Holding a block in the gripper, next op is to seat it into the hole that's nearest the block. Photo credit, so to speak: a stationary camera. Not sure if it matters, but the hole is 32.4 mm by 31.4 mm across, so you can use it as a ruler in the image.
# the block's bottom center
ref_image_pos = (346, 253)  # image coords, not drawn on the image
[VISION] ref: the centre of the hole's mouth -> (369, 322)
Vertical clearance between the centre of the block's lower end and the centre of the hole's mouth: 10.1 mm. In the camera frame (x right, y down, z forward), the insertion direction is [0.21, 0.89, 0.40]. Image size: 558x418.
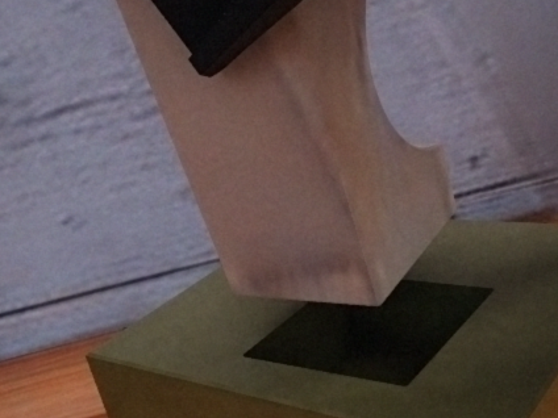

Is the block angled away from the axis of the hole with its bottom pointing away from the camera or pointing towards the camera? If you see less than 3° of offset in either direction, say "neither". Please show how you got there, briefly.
If it were straight, the block would be seen about 68° from end-on
It's seen about 62° from end-on
Its top leans 68 - 62 = 6° towards the camera, so its bottom points away from the camera
Final answer: Away
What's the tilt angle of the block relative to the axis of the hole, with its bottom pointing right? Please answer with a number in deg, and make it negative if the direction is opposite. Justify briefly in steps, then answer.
Bottom at (346, 253)
30 mm back along its center line: (294, 90)
If it were straight, that would be at (312, 81)
The difference has a component of 18.8 px left
At about 6.39 px/mm, that's 18.8 / 6.39 = 2.9 mm
Its top leans asin(2.9 / 30) = 6° that way, so its bottom points right
Final answer: +6
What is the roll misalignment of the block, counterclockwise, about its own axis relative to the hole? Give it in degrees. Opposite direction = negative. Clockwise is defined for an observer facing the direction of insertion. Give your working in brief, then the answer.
Across its bottom, its midline runs from (280, 250) to (421, 257)
Matched to the hole, that would run from (281, 250) to (420, 258)
So it's rolled about 1° counterclockwise
Final answer: +1
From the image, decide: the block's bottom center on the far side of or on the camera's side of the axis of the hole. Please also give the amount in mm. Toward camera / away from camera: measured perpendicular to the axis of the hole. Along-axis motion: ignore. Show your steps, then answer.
Bottom at (346, 253), hole at (369, 322)
Gap along the axis ≈ 10.1 mm
Pushed straight in, it lands at (356, 304)
Its miss has a component of 19.4 px away from the camera
Scale that way ≈ 2.58 px/mm
Offset = 19.4 / 2.58 = 7.5 mm
Final answer: Far side, 7.5 mm
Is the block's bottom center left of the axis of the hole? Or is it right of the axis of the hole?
Left
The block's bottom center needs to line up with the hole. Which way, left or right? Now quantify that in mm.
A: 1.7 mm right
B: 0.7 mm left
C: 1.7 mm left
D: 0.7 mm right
A
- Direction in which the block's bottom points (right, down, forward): [0.30, 0.82, 0.48]
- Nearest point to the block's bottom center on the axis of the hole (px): (359, 268)
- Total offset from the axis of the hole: 7.7 mm
